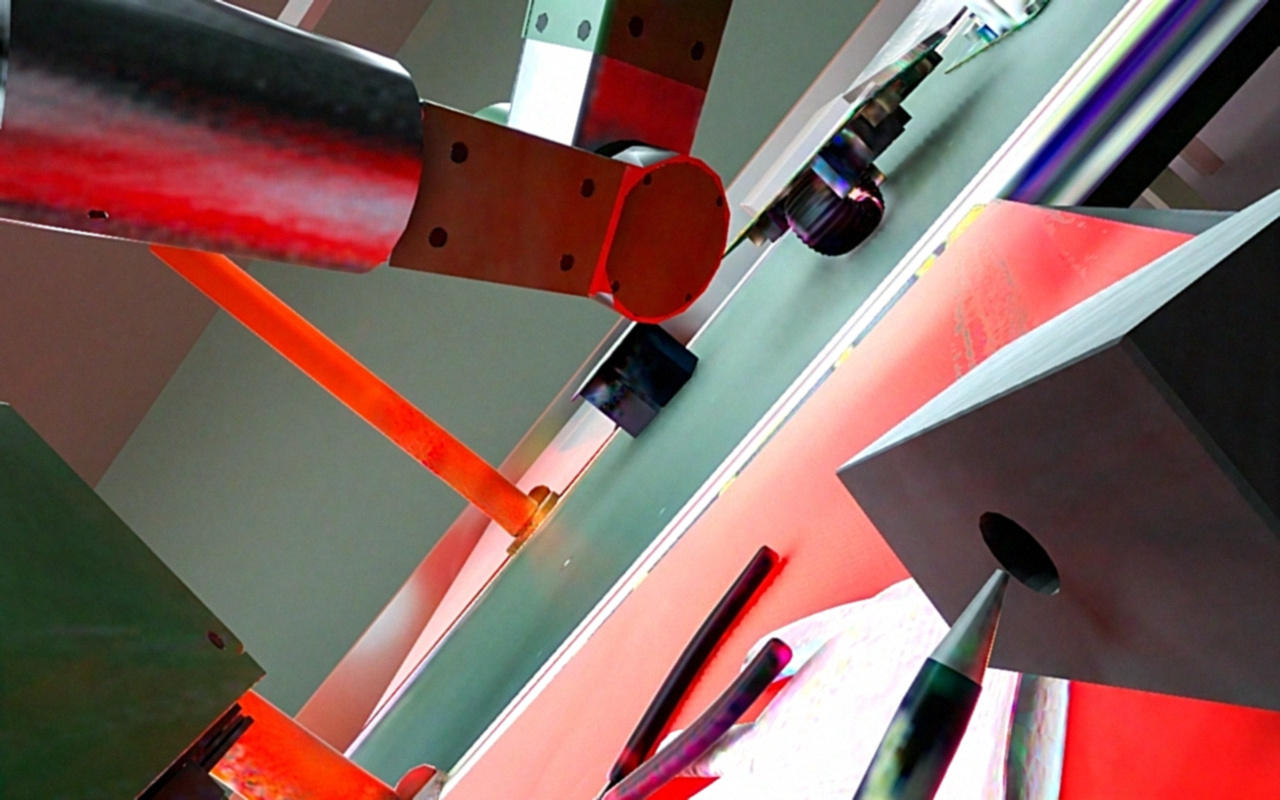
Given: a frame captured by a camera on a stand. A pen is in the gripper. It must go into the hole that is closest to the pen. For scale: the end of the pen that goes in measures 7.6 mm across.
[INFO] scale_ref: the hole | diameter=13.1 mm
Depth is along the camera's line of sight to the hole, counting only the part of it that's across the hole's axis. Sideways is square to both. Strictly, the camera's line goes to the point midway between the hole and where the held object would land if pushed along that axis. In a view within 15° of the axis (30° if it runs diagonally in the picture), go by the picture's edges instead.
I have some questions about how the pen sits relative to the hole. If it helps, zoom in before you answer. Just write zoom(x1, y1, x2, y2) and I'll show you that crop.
zoom(760, 450, 1110, 800)
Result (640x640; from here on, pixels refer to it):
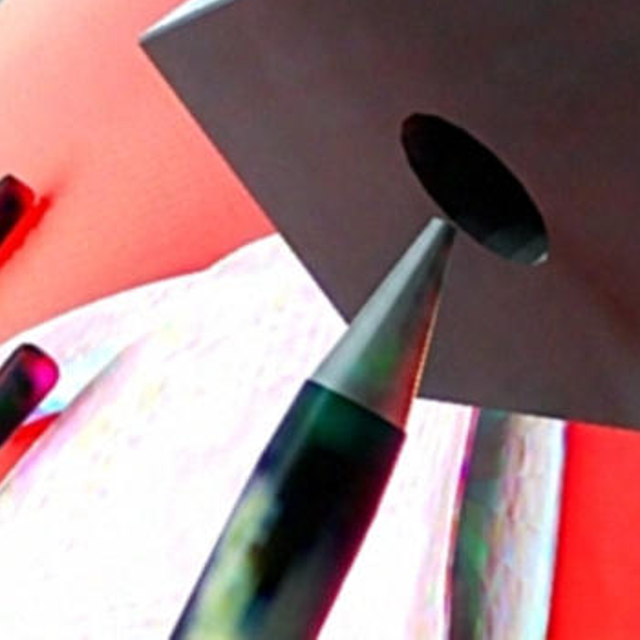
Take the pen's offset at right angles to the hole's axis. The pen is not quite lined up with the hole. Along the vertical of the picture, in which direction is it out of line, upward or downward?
Downward
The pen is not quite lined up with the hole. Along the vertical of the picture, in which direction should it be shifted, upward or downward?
Upward
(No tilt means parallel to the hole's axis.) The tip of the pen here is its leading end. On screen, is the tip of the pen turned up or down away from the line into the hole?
up
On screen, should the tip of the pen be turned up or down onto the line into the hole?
down
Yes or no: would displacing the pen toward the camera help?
No
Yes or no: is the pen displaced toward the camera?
Yes
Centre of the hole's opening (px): [471, 188]
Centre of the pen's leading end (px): [445, 224]
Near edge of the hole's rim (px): [503, 162]
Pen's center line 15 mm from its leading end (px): [349, 419]
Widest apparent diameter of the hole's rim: 196 px
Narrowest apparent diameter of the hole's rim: 76 px
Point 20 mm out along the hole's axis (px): [260, 359]
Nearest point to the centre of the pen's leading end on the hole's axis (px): [430, 222]
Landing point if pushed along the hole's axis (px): [487, 189]
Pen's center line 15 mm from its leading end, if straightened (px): [283, 355]
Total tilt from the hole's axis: 25°
